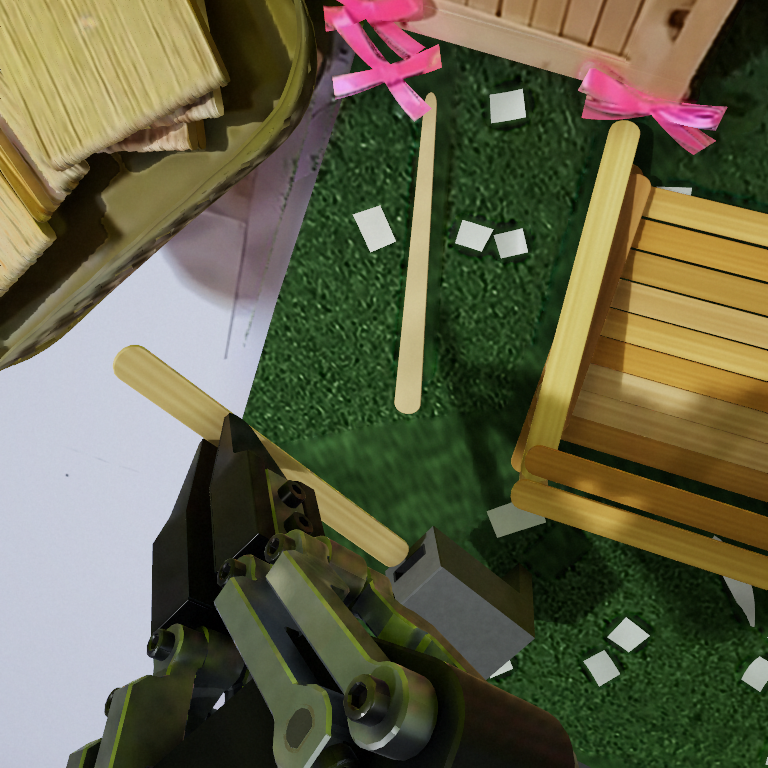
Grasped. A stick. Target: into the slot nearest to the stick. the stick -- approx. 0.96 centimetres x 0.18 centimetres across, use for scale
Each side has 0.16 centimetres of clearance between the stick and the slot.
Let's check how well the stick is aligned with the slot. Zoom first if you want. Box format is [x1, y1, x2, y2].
[300, 470, 460, 630]
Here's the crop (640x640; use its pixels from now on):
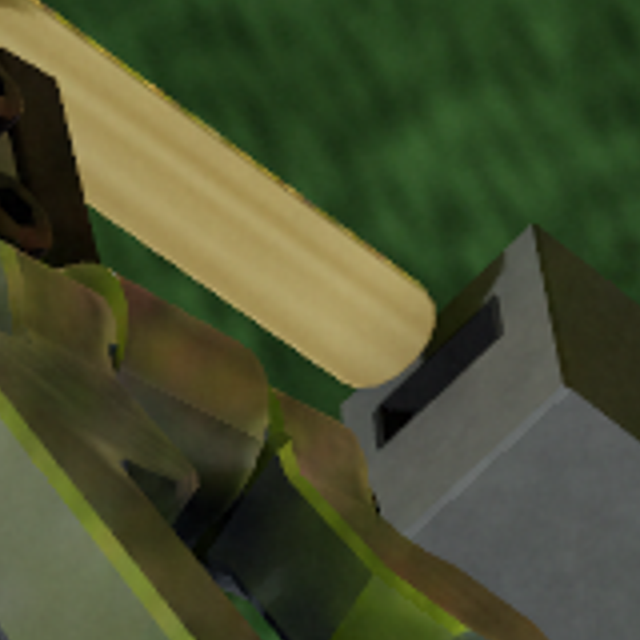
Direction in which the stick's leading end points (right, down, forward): [0.63, 0.57, 0.53]
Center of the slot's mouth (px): (437, 372)
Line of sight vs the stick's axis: 49°

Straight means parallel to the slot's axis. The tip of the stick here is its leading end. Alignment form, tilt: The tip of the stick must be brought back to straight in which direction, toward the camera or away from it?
The tip must be brought back 16° toward the camera.

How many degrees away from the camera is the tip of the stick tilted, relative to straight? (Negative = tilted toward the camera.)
16°

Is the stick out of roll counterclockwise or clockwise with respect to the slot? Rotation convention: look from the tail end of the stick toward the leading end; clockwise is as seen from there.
Counterclockwise

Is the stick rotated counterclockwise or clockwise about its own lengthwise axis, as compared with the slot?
Counterclockwise
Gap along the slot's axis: 3 mm

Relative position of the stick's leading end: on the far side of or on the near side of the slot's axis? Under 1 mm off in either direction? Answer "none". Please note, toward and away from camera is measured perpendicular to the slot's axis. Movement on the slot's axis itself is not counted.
none
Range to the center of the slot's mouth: 24.7 cm
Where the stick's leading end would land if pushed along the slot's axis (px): (435, 372)
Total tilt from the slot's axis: 16°
